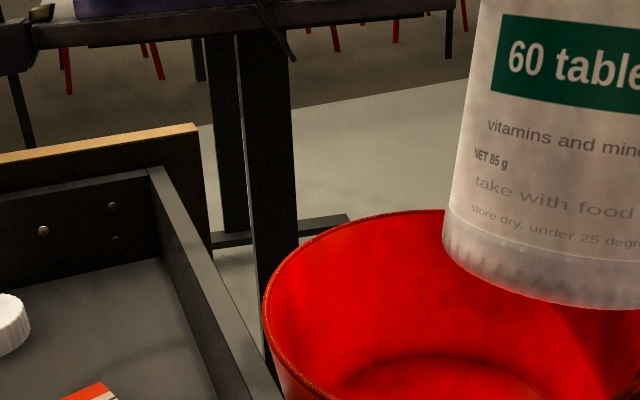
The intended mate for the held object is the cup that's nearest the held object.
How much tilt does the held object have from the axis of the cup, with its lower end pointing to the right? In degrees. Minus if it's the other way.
-6

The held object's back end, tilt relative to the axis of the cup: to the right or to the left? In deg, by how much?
right, 6°

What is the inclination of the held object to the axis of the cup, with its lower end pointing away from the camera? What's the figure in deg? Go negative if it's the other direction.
-13

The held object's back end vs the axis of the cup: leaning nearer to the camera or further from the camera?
further

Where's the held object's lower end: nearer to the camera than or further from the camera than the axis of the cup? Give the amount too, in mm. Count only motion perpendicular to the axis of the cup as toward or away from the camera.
nearer, 2.0 mm
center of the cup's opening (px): x=451, y=300
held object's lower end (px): x=555, y=268
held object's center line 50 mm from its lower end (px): x=599, y=46
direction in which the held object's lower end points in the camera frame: [-0.11, 0.96, 0.26]
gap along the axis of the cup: 12.5 mm
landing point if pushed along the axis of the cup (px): x=550, y=314
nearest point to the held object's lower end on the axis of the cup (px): x=452, y=256
